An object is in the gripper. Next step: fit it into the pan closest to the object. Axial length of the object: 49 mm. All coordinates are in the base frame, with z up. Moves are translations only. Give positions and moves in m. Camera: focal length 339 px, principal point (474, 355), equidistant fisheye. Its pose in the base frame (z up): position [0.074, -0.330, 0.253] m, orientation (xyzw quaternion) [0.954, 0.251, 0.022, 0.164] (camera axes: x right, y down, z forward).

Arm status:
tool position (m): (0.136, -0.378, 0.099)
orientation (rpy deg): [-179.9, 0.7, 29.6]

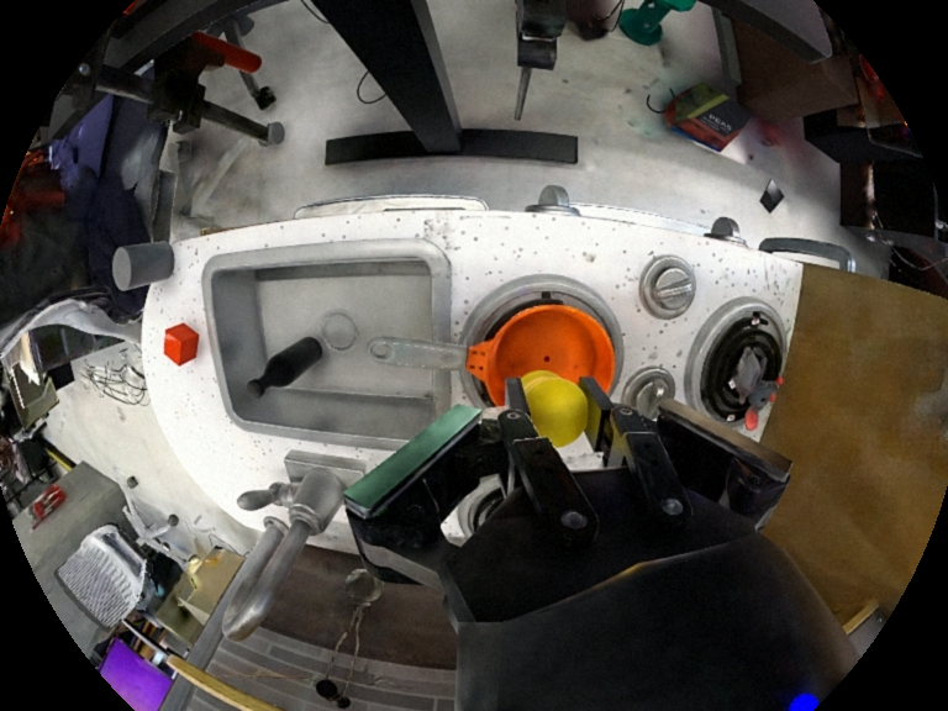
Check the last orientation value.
[-179.9, 0.7, 29.6]
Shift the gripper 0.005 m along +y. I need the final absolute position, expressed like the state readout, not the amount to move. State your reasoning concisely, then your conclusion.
Now at (0.136, -0.378, 0.099)
Move by (0.000, 0.005, 0.000)
x: 0.136 + 0.000 = 0.136
y: -0.378 + 0.005 = -0.373
z: 0.099 + 0.000 = 0.099
Answer: (0.136, -0.373, 0.099)
